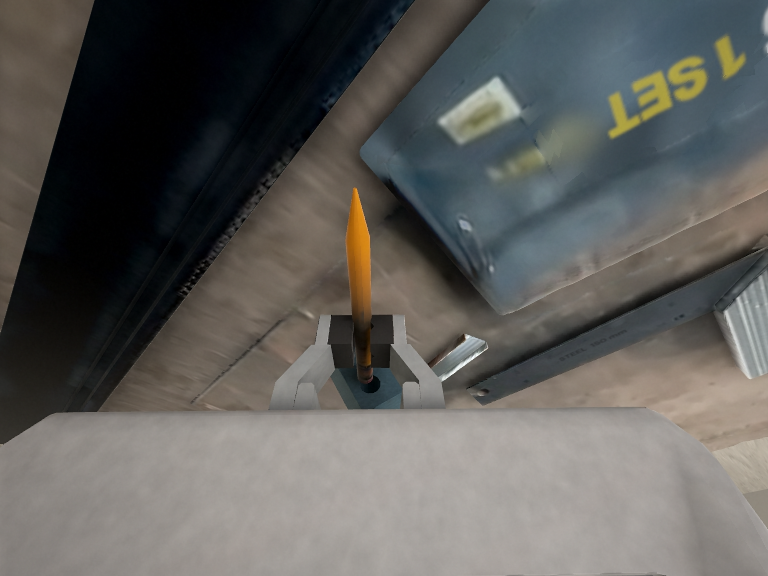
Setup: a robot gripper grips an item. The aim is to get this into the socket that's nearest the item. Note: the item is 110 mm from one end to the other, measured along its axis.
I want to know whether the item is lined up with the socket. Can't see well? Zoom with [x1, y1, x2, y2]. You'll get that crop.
[340, 320, 440, 420]
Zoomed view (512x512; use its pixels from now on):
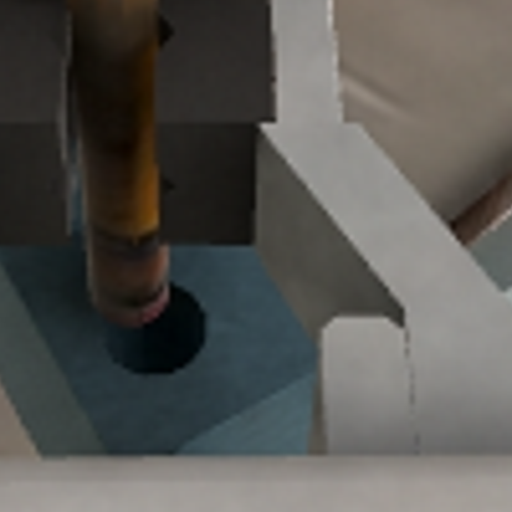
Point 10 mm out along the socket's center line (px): (151, 272)
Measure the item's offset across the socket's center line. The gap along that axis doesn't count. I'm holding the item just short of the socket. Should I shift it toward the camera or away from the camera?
I should shift it toward the camera.
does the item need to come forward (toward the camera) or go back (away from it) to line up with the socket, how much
forward, 3 mm
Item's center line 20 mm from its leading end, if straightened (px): (123, 184)
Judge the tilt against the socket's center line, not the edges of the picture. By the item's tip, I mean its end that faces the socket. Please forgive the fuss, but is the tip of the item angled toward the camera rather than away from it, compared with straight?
No
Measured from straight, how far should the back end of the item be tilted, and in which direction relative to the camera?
4°, away from the camera
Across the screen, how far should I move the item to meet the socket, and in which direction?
2 mm to the right
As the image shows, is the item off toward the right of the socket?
No
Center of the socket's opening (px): (154, 327)
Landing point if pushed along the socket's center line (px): (130, 302)
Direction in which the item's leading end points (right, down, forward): [-0.01, 0.71, 0.70]
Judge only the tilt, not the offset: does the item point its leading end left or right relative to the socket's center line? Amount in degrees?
0°
